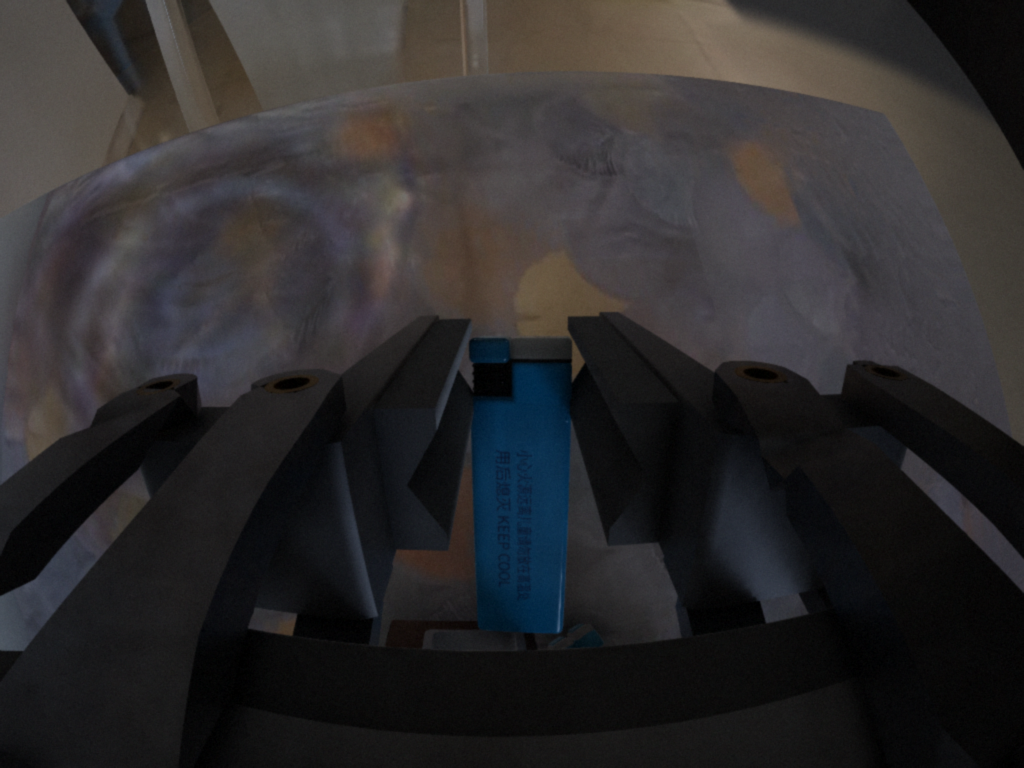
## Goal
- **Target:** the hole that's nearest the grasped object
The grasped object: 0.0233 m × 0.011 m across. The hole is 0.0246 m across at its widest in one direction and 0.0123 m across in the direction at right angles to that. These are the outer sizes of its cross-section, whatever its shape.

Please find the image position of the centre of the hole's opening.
(474, 643)
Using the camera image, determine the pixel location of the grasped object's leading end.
(521, 623)
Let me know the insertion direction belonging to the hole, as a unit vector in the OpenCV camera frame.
[-0.01, 0.99, 0.11]
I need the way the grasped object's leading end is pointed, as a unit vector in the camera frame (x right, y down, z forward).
[0.00, 0.99, 0.15]
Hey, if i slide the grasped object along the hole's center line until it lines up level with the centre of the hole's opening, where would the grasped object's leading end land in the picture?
(520, 645)
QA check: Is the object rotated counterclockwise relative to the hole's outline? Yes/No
No
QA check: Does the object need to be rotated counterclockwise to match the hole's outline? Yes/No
Yes
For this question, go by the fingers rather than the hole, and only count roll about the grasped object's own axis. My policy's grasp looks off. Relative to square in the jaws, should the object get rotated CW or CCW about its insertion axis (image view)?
CCW
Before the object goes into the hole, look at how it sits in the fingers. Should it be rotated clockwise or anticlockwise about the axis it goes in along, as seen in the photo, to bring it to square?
It should be rotated anticlockwise.
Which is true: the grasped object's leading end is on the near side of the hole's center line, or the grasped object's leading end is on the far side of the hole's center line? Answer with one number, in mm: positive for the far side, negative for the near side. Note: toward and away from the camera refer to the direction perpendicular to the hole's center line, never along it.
-1.1
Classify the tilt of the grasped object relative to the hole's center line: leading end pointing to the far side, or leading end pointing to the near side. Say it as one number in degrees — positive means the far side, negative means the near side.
3
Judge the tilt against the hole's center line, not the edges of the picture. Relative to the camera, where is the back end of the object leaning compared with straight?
Toward the camera
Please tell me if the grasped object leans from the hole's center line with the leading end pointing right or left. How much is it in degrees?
right, 1°
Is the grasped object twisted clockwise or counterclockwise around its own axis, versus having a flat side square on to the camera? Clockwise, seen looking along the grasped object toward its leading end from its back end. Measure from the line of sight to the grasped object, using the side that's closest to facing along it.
clockwise
